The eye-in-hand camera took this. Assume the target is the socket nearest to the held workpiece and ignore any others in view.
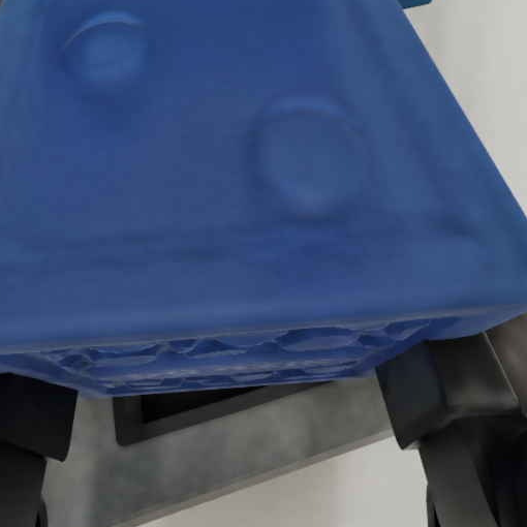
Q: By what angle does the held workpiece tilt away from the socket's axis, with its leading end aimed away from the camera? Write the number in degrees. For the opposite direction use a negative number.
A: 6

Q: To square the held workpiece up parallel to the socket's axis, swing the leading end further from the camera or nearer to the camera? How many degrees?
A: nearer, 6°

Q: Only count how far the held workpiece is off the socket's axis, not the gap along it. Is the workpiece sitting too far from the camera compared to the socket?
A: No

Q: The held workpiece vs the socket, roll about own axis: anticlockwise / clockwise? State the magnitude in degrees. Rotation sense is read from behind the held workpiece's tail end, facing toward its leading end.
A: clockwise, 11°

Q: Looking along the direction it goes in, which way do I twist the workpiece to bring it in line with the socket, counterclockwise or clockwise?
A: Twist it 11° counterclockwise.

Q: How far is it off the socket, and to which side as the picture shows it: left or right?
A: 2.4 mm to the right

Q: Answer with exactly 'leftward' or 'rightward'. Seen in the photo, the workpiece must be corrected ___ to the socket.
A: leftward
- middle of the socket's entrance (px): (212, 279)
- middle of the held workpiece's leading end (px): (216, 242)

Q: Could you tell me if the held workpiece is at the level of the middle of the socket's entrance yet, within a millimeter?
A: no
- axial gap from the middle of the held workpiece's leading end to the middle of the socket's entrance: 28.9 mm
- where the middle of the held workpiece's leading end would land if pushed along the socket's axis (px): (224, 294)
